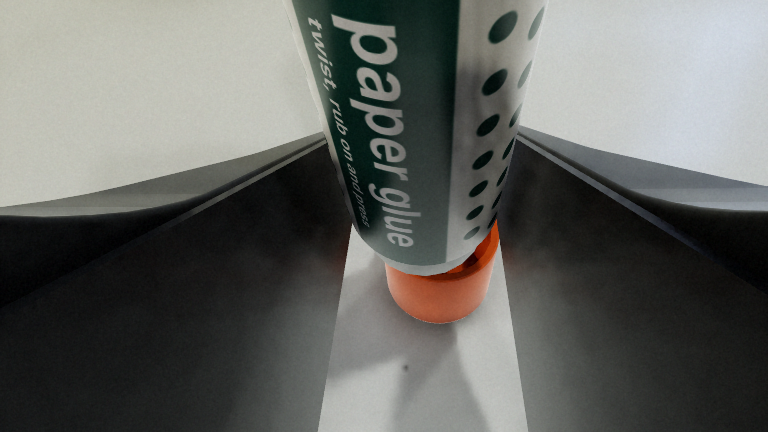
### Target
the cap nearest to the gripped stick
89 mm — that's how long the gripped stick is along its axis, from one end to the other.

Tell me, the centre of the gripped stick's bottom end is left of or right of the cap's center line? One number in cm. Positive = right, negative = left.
-0.4
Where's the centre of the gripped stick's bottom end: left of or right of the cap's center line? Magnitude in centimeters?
0.4 cm left
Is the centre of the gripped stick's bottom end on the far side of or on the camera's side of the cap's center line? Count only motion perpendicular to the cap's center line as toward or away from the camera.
camera's side
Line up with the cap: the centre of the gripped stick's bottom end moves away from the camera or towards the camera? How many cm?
1.2 cm away
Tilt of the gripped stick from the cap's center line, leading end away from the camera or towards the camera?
away
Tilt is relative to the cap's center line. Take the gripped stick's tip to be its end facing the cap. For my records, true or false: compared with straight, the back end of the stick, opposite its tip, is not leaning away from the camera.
True
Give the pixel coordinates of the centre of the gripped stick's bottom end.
[423, 220]
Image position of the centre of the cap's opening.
[439, 229]
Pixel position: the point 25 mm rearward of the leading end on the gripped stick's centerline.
[421, 149]
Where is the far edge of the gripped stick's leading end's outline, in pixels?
[425, 169]
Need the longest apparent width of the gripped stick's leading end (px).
118
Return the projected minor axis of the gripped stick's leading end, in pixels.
105
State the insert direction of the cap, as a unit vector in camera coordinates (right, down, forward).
[0.06, 0.56, 0.83]
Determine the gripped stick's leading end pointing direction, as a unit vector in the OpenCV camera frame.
[0.08, 0.45, 0.89]
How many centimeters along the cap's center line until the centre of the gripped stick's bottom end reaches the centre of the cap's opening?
2.2 cm
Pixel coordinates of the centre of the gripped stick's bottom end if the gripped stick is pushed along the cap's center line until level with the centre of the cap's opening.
[423, 271]
